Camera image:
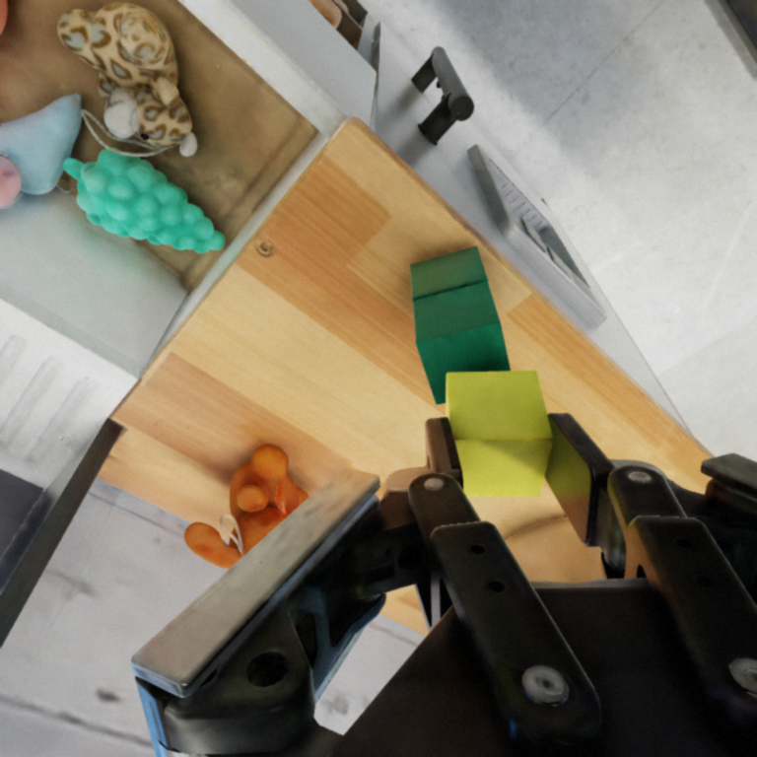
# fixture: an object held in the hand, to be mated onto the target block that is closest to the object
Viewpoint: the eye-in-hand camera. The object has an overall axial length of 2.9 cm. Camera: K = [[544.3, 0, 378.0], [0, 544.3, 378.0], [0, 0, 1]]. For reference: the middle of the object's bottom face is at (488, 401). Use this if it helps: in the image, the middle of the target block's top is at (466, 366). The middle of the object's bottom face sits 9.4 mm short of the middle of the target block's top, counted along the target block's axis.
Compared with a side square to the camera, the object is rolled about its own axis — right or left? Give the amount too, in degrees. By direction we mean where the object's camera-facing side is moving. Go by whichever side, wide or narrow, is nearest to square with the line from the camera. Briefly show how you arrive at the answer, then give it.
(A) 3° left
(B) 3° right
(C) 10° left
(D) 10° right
Across its leading end, its midline runs from (445, 401) to (531, 400)
Square to the camera, that would run from (446, 406) to (531, 395)
So it's rolled about 10° right
Final answer: D
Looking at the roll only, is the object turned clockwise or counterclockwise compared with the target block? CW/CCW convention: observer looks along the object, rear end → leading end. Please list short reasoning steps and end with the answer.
Across its leading end, its midline runs from (445, 401) to (531, 400)
Matched to the target block, that would run from (446, 408) to (531, 393)
So it's rolled about 14° clockwise
Final answer: Clockwise
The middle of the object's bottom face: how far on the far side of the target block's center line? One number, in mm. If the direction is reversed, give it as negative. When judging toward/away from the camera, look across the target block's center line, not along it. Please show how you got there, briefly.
Leading end at (488, 401), target block at (466, 366)
Gap along the axis ≈ 9.4 mm
Pushed straight on, it lands at (484, 384)
Its miss has a component of 20.6 px away from the camera
Scale that way ≈ 2.2 px/mm
Offset = 20.6 / 2.2 = 9.4 mm
Final answer: 9.4
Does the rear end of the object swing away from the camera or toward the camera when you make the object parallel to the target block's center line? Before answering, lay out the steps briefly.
If it were straight, the object would be seen about 42° from end-on
It's seen about 46° from end-on
Its rear end leans 46 - 42 = 4° away from the camera, so its leading end points toward the camera
Final answer: Toward
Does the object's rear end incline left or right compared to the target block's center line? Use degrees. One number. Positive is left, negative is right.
3
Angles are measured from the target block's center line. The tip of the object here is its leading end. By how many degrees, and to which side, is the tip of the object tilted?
3° to the right
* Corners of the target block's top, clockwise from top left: (414, 343), (501, 322), (515, 388), (435, 406)
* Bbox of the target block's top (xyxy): [414, 322, 515, 406]
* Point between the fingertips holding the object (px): (495, 439)
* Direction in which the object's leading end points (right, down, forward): [0.04, -0.69, 0.73]
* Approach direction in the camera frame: [0.01, -0.62, 0.79]
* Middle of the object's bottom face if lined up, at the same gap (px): (469, 383)
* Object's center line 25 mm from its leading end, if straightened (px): (500, 454)
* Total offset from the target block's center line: 10.5 mm
